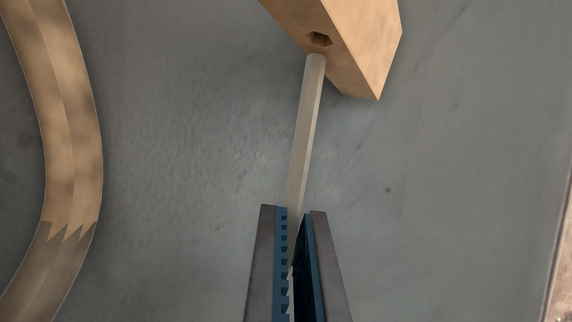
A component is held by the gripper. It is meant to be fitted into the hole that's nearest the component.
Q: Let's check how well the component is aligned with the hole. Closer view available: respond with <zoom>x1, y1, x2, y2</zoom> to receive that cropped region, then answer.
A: <zoom>240, 20, 370, 150</zoom>
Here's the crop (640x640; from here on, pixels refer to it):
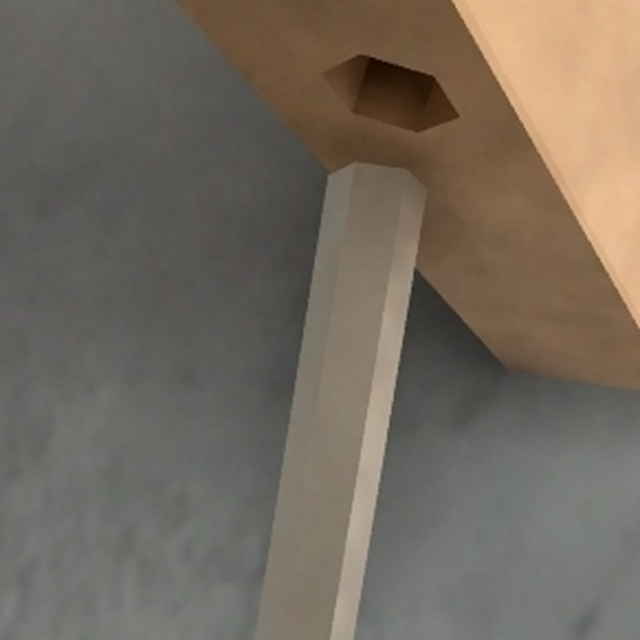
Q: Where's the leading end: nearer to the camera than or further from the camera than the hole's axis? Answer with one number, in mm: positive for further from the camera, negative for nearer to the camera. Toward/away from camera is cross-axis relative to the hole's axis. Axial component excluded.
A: 9.1
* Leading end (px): (377, 182)
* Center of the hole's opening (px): (390, 95)
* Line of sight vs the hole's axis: 66°
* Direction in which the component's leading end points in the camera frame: [0.15, -0.99, -0.08]
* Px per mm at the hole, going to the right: 15.6
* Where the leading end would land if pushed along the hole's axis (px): (386, 156)
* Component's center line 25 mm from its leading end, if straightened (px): (269, 515)
